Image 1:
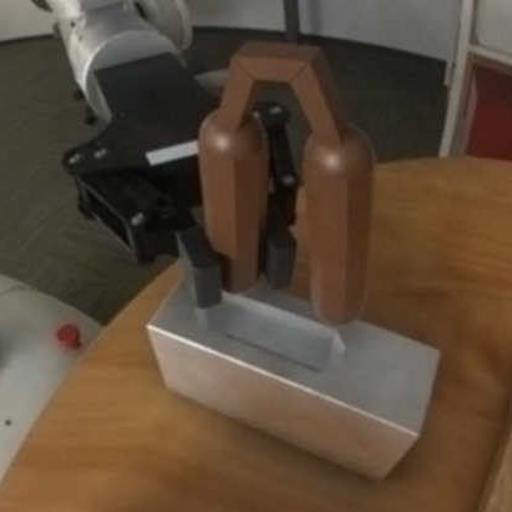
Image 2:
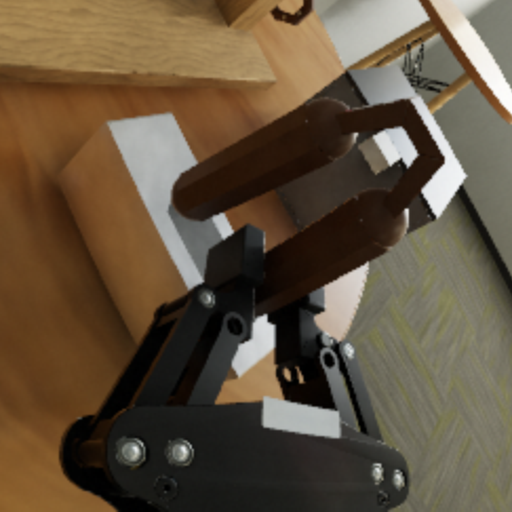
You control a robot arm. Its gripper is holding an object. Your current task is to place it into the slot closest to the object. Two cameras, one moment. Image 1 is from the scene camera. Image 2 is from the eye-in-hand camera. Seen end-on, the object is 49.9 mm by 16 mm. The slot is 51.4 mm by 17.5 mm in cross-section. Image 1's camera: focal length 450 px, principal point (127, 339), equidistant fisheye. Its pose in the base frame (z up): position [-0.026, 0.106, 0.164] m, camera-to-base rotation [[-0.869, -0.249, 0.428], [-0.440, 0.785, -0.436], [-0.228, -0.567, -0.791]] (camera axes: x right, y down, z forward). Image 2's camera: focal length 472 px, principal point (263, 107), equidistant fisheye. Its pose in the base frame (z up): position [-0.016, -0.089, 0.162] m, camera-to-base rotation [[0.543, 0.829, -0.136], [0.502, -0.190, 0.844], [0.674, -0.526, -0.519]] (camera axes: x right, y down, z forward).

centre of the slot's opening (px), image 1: (267, 328)
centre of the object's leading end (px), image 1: (286, 300)
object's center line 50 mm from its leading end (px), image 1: (285, 171)
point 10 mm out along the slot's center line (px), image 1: (268, 308)
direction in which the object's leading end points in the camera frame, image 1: [0.26, 0.55, 0.79]
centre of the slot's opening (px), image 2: (213, 259)
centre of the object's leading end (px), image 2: (206, 252)
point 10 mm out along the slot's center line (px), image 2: (232, 249)
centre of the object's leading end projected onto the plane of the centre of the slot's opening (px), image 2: (194, 259)
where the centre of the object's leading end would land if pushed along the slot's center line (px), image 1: (285, 313)
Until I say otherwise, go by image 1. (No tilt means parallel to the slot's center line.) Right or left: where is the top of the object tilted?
left
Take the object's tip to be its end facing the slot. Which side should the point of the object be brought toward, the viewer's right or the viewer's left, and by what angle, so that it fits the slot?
The viewer's left, 2°
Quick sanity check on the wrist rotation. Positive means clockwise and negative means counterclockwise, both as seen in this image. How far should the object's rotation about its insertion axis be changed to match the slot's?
2°
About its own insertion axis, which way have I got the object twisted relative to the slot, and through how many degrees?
Counterclockwise, through 2 degrees.
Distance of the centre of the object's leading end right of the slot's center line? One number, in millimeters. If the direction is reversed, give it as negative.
5
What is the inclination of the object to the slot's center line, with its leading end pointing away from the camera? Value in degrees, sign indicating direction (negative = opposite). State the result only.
1
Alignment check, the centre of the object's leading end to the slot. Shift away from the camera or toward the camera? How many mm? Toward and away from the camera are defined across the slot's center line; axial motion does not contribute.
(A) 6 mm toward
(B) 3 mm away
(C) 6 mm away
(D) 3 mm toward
A
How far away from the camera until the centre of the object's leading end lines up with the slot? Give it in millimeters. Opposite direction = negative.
-6
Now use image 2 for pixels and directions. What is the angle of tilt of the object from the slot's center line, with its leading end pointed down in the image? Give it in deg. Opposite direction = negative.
-1
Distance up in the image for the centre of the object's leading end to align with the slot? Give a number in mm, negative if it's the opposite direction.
-3
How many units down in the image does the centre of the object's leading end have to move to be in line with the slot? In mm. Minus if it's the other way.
3
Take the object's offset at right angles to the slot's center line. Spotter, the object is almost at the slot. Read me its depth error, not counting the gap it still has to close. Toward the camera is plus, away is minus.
+8 mm
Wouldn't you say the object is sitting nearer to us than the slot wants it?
Yes
